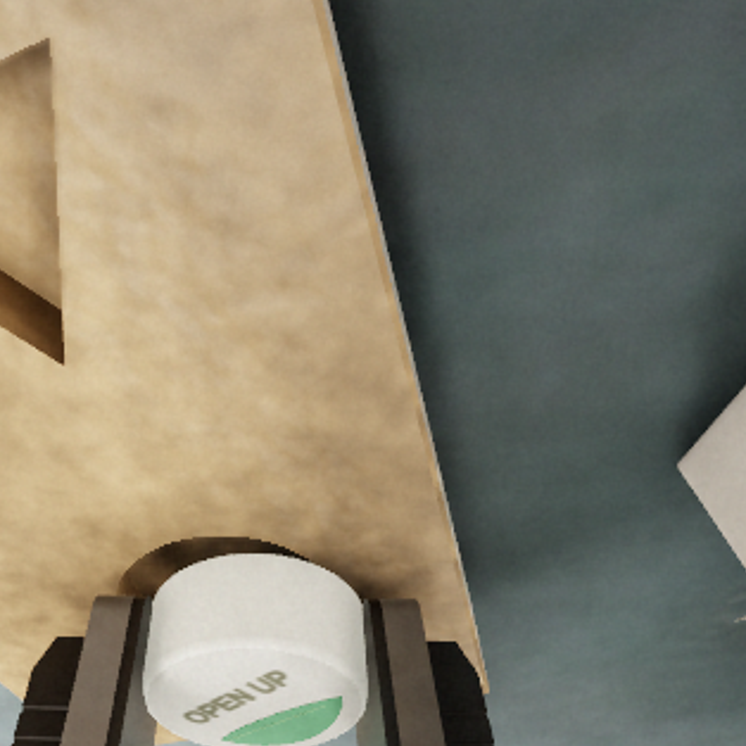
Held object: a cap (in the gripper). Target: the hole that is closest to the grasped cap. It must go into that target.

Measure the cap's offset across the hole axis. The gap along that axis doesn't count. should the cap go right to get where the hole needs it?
no
